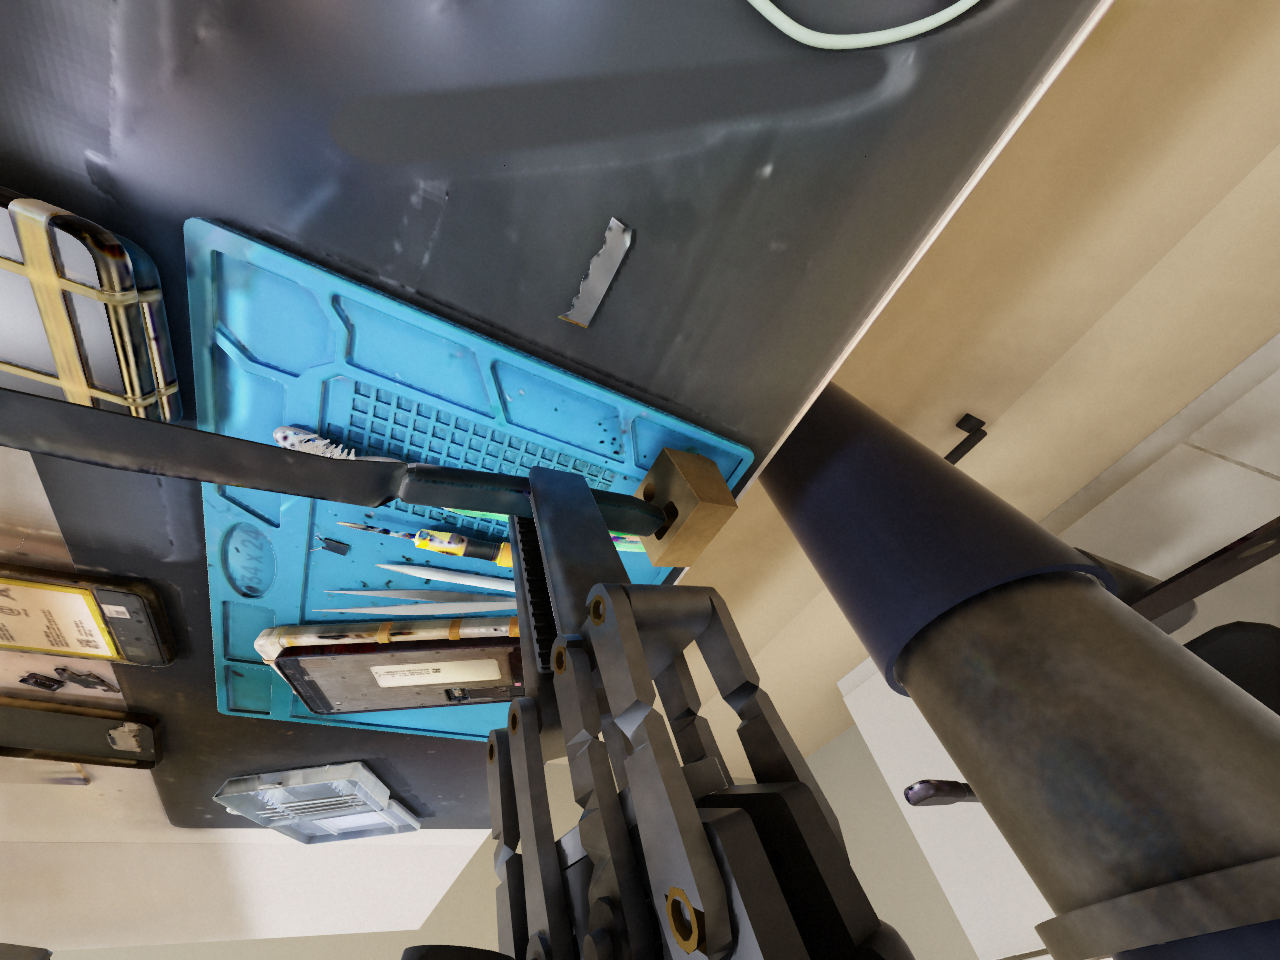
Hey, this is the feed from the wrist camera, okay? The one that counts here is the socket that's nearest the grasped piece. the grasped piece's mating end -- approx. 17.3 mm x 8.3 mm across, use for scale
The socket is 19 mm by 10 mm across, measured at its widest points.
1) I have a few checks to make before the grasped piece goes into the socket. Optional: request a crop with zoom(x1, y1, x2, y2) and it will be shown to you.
zoom(590, 460, 690, 560)
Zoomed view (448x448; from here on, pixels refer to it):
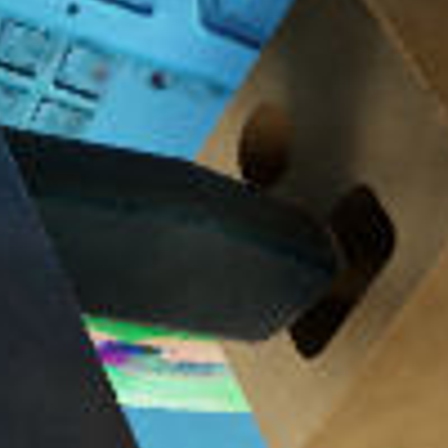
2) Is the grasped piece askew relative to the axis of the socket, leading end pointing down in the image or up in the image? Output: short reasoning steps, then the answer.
Leading end at (316, 272)
20 mm back along its center line: (149, 244)
If it were straight, that would be at (152, 254)
The difference has a component of 10.2 px up in the image
At about 10.51 px/mm, that's 10.2 / 10.51 = 1.0 mm
Its rear end leans asin(1.0 / 20) = 3° that way, so its leading end points down in the image
Answer: Down
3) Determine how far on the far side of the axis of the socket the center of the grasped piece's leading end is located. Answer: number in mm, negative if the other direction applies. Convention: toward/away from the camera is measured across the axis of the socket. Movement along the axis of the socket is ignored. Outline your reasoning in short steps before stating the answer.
Leading end at (316, 272), socket at (334, 271)
Gap along the axis ≈ 0.8 mm
Pushed straight in, it lands at (322, 272)
Its miss has a component of 11.9 px away from the camera
Scale that way ≈ 6.16 px/mm
Offset = 11.9 / 6.16 = 1.9 mm
Answer: 1.9
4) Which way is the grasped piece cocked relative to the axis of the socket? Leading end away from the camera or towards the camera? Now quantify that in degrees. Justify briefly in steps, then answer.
If it were straight, the grasped piece would be seen about 52° from end-on
It's seen about 54° from end-on
Its rear end leans 54 - 52 = 2° away from the camera, so its leading end points towards the camera
Answer: Towards, 2 degrees
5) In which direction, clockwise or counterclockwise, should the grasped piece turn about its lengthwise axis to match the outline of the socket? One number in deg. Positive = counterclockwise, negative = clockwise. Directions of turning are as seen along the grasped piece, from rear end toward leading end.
2
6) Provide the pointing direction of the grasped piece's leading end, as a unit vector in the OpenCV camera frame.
[0.83, 0.19, 0.53]
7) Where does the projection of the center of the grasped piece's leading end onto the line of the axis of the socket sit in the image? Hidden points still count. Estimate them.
(328, 271)
